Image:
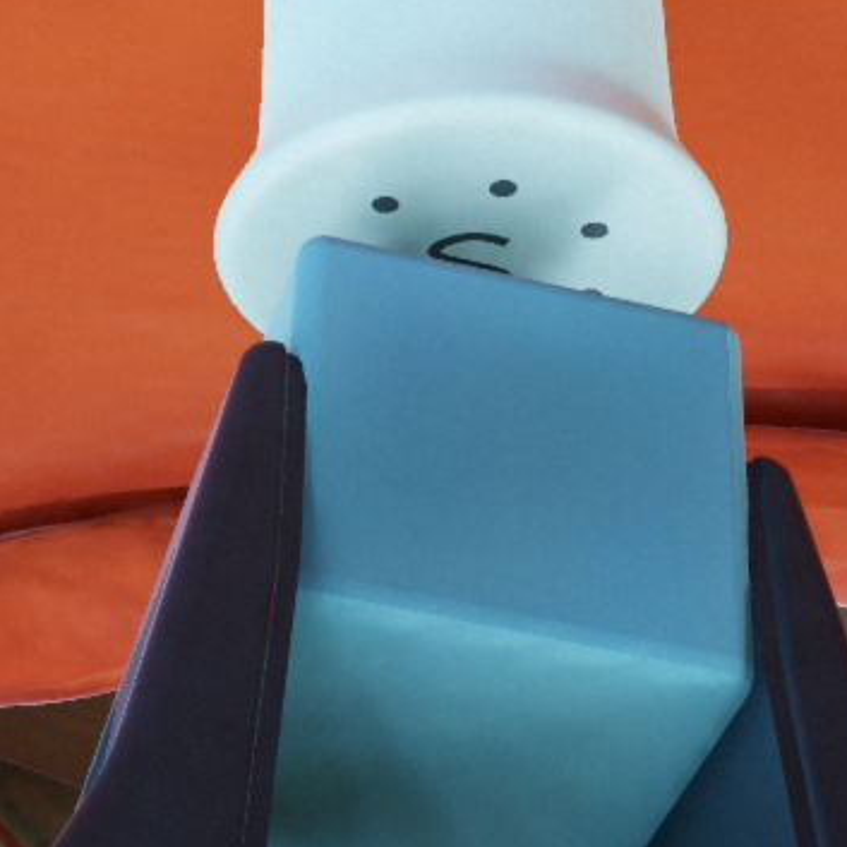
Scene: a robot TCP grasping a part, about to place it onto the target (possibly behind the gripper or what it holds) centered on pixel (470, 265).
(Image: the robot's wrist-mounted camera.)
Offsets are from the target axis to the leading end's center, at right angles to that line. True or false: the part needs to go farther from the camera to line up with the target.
True
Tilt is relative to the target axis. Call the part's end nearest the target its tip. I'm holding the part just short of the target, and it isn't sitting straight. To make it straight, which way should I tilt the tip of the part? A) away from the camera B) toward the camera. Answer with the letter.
B
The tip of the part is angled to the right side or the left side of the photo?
It is angled to the right side.
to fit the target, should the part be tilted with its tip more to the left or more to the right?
left
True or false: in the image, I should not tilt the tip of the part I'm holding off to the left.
False
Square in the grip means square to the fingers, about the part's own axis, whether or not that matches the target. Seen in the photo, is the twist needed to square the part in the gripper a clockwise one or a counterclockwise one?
It's a clockwise twist.
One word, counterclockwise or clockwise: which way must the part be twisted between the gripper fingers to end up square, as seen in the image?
clockwise
